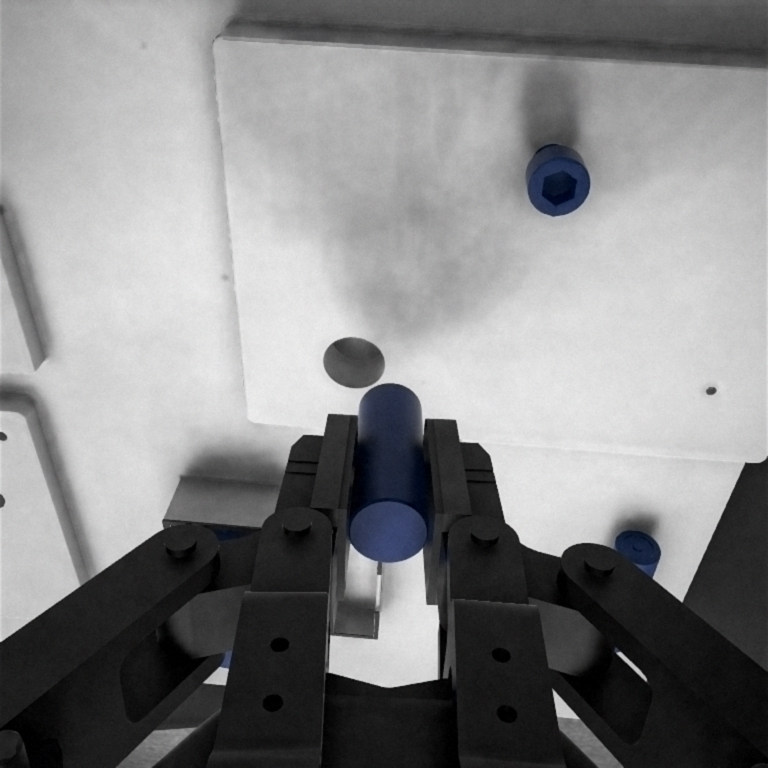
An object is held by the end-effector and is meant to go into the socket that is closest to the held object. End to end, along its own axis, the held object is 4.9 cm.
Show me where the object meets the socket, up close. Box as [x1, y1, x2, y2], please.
[180, 290, 530, 640]
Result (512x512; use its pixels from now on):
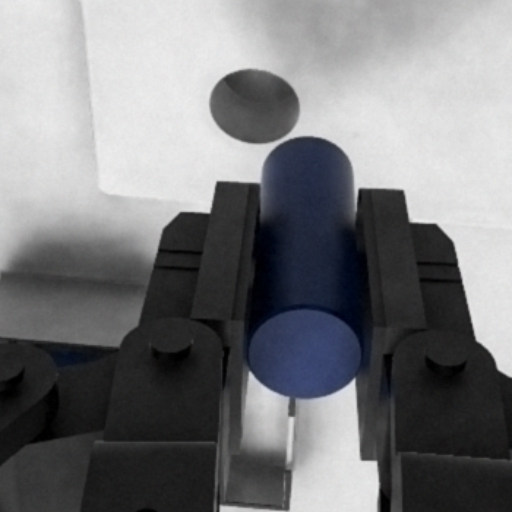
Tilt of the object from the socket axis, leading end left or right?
left
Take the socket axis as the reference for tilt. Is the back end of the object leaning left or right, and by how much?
Right, 2.4°
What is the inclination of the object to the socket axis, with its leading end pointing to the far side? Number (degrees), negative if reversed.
9.5
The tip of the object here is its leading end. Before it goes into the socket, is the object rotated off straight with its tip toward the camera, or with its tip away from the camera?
It's rotated with its tip away from the camera.
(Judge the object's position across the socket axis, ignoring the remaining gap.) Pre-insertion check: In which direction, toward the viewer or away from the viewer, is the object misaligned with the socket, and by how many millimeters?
Away from the viewer, 1 mm
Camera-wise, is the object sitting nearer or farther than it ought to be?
farther
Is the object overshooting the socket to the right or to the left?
right
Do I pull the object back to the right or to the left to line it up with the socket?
left
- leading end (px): (307, 175)
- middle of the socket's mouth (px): (254, 107)
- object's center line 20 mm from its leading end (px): (306, 238)
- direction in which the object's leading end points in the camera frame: [0.01, -0.46, 0.89]
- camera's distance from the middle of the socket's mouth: 20.1 cm
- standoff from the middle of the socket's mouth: 16 mm
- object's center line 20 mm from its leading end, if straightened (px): (298, 253)
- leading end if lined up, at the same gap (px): (244, 161)
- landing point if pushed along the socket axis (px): (313, 121)
